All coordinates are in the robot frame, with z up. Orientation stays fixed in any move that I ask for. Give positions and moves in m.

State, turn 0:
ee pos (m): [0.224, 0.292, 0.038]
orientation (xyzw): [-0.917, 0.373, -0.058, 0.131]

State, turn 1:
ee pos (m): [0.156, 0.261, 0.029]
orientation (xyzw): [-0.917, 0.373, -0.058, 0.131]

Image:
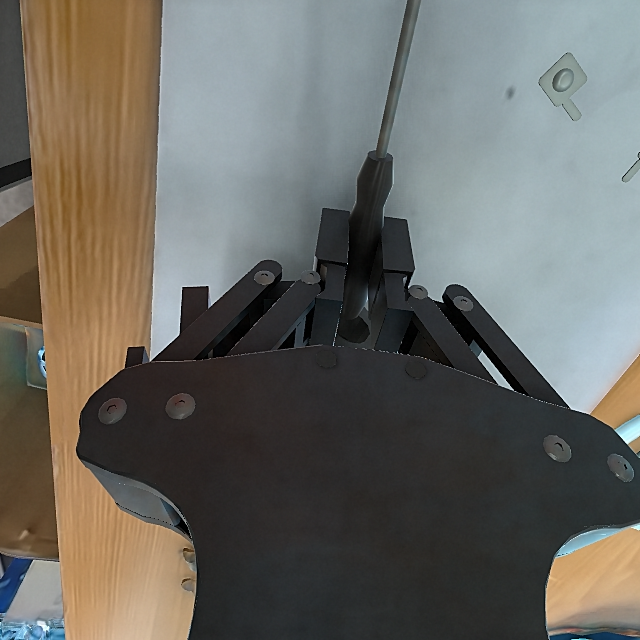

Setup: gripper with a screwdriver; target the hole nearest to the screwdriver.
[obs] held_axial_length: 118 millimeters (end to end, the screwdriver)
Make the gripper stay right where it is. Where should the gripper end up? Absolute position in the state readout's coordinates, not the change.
[0.156, 0.261, 0.029]
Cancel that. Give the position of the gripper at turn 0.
[0.224, 0.292, 0.038]
